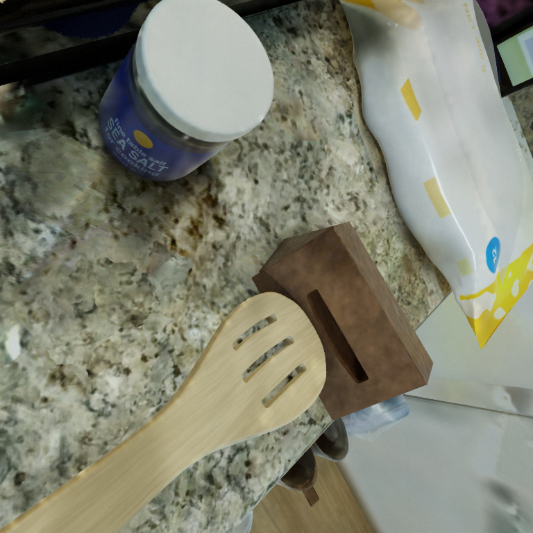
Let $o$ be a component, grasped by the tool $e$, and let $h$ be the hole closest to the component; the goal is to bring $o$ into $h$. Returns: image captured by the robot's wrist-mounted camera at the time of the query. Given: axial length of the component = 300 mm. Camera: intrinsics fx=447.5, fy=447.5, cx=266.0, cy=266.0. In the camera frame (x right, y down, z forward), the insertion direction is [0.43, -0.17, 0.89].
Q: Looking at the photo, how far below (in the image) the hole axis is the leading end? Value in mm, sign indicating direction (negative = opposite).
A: -4
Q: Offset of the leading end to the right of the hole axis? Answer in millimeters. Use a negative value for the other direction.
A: -15
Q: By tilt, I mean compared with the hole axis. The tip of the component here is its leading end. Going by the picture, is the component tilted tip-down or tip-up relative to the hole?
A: tip-up
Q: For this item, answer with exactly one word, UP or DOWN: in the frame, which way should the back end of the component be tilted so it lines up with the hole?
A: UP
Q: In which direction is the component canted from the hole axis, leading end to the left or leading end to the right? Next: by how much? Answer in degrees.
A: 2.1° right
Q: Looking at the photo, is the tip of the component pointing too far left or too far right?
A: It's pointing too far right.
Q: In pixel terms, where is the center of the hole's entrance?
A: [334, 337]
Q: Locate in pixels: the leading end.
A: [309, 326]
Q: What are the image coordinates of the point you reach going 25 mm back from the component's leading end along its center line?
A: [290, 342]
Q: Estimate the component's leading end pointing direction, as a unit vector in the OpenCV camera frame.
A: [0.46, -0.21, 0.86]
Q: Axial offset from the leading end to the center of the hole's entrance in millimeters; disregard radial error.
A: 1 mm
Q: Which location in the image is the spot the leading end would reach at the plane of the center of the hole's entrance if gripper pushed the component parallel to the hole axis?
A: [309, 325]
